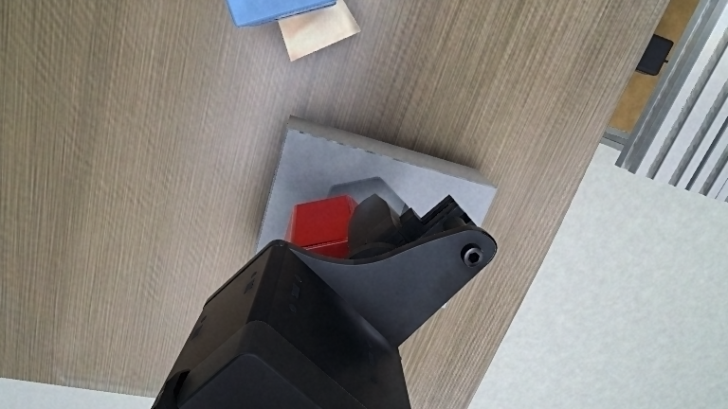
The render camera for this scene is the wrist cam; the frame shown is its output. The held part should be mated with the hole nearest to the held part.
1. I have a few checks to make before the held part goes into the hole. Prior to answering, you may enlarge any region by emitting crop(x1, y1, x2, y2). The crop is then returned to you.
crop(200, 80, 480, 360)
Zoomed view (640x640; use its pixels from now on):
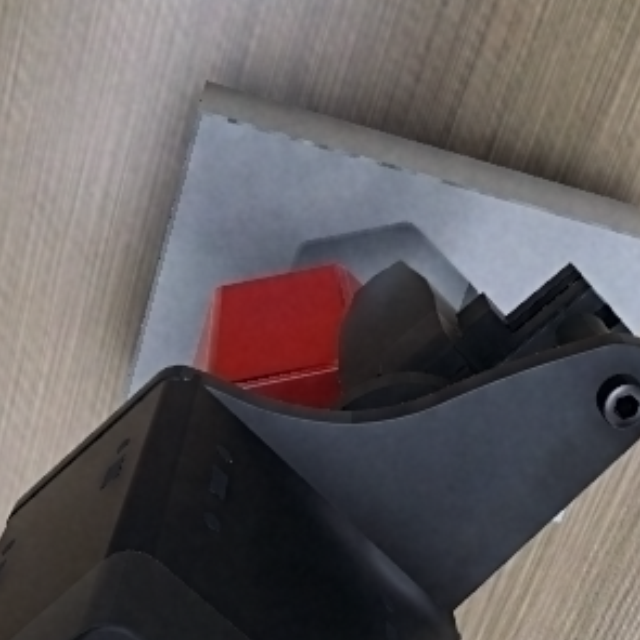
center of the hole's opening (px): (374, 319)
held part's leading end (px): (302, 369)
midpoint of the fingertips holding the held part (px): (313, 409)
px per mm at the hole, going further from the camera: 4.3
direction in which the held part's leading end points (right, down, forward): [-0.11, -0.37, 0.92]
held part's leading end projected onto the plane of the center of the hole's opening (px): (297, 316)
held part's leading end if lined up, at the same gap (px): (388, 372)
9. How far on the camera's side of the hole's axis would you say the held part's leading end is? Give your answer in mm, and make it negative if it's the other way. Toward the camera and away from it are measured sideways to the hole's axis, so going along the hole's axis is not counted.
4
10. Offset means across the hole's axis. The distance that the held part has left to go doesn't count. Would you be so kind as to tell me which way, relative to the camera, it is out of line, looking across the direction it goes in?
Toward the camera
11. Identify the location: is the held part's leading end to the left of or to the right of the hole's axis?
left
